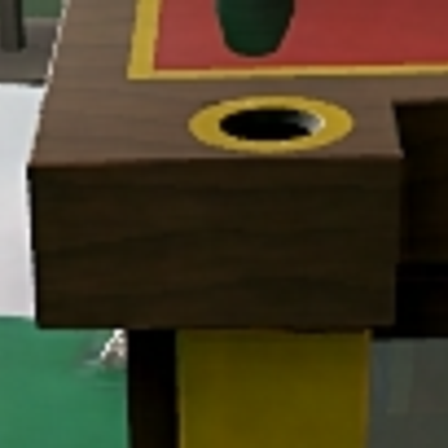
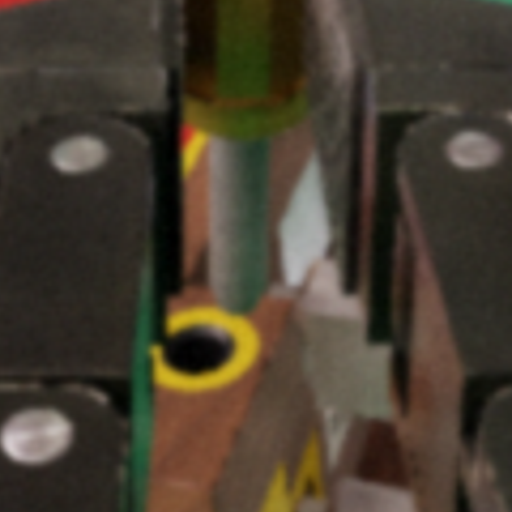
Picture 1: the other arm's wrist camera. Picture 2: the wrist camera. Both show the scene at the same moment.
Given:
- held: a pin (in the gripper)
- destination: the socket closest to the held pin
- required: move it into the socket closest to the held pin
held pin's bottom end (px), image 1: (252, 48)
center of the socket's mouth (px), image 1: (270, 123)
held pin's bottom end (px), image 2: (237, 305)
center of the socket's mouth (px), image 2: (198, 348)
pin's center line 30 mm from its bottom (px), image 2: (240, 50)
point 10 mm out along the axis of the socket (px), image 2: (187, 271)
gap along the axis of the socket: 7.6 mm
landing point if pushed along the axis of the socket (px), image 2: (245, 364)
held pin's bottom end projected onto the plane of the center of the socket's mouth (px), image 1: (252, 148)
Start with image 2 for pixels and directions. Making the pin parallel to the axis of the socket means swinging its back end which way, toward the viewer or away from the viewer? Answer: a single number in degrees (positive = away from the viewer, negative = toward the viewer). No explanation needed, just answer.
0
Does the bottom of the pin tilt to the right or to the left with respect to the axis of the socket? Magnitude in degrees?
left, 7°
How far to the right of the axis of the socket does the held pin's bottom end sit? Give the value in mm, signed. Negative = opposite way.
4.7
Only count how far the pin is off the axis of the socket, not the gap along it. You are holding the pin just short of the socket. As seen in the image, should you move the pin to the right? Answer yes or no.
No
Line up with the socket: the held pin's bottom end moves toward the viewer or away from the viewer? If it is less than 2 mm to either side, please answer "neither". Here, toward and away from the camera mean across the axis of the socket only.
away
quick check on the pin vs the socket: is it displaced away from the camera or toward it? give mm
toward the camera, 3.6 mm
